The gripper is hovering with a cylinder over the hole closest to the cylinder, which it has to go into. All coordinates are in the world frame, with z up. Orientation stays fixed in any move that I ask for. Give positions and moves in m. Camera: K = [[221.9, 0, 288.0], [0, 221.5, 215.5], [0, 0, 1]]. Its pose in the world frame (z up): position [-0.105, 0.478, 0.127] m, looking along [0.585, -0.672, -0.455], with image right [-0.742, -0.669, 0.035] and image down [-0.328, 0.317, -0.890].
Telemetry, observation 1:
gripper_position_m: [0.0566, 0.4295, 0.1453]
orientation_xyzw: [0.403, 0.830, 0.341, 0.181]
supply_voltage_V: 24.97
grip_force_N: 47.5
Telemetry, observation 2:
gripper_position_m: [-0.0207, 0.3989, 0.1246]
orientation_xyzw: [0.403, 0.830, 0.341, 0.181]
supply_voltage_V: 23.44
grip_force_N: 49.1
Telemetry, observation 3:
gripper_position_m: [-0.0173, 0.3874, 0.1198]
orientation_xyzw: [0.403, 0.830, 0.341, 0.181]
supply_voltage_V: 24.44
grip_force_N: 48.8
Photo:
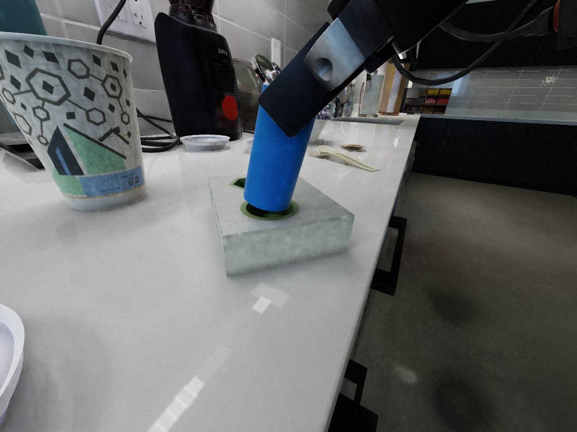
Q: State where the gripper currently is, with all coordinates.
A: [-0.0173, 0.3874, 0.1198]

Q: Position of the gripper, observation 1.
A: [0.0566, 0.4295, 0.1453]

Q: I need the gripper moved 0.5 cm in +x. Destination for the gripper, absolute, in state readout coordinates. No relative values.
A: [-0.0123, 0.3874, 0.1198]
